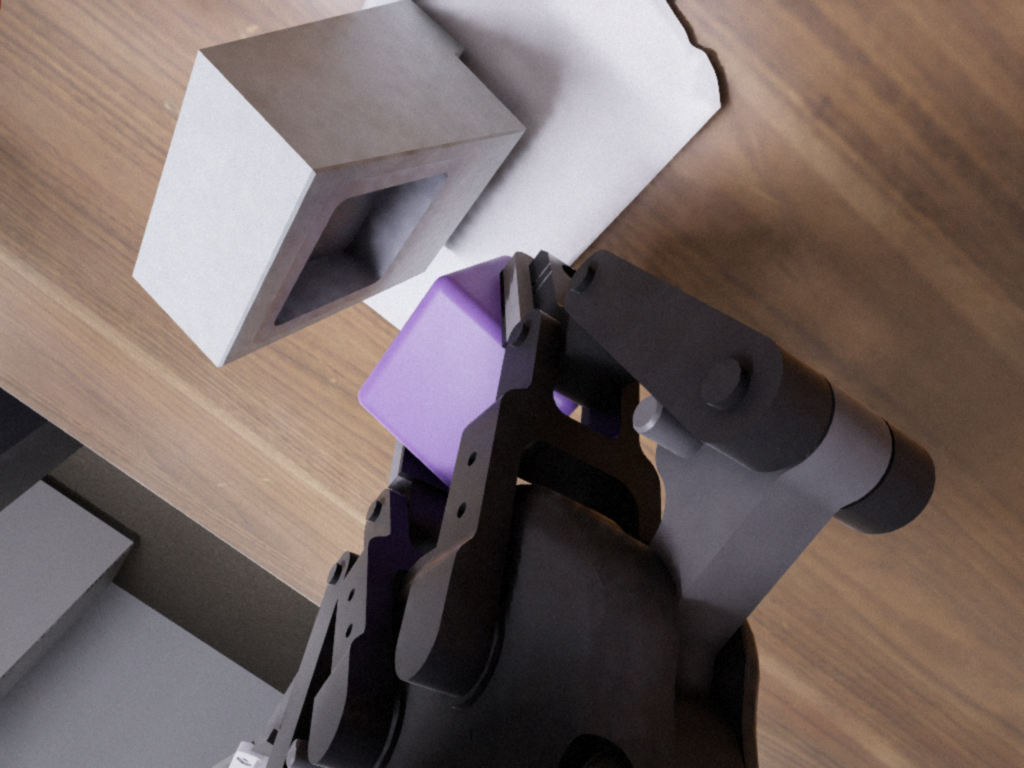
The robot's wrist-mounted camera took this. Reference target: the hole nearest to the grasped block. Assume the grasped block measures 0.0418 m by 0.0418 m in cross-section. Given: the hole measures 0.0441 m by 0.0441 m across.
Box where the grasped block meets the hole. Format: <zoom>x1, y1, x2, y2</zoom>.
<zoom>170, 100, 580, 510</zoom>
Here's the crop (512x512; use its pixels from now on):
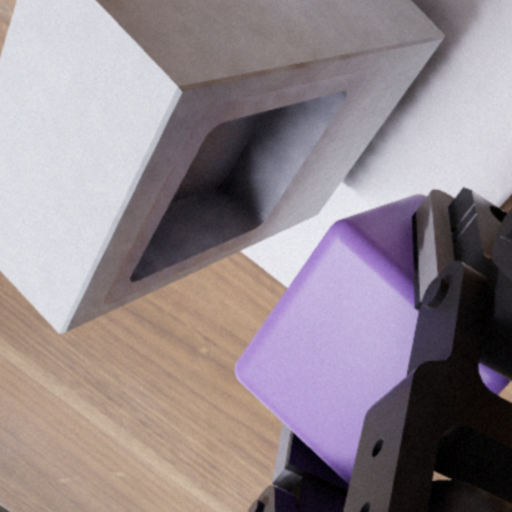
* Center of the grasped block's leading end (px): [327, 275]
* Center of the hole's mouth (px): [241, 185]
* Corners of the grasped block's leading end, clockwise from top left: [333, 215], [419, 188], [323, 317], [225, 372]
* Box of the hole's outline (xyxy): [125, 88, 351, 286]
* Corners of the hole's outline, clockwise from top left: [211, 125], [351, 88], [261, 225], [125, 286]
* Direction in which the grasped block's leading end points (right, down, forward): [-0.74, -0.67, 0.07]
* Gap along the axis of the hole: 25.8 mm
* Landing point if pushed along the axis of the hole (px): [242, 185]
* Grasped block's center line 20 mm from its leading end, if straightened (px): [394, 345]
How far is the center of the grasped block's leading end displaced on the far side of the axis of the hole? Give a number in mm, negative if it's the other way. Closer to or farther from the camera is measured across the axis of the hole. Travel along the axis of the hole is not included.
0.6
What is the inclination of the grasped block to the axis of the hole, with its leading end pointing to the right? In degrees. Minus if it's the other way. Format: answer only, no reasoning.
-4
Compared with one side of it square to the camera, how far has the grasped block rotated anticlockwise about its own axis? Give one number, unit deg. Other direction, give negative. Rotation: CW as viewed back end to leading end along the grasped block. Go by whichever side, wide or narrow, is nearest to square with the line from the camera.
28
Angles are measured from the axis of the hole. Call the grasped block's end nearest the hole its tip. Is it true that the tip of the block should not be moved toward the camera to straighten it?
No
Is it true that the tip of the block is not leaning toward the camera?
Yes
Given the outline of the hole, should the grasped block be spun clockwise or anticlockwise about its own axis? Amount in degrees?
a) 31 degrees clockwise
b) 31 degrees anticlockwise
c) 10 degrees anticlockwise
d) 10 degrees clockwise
c
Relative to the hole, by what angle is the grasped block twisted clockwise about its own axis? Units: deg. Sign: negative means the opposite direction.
10
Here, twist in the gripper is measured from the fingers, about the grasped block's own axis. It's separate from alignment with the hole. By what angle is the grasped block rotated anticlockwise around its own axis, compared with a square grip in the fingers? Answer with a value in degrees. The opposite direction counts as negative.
-1
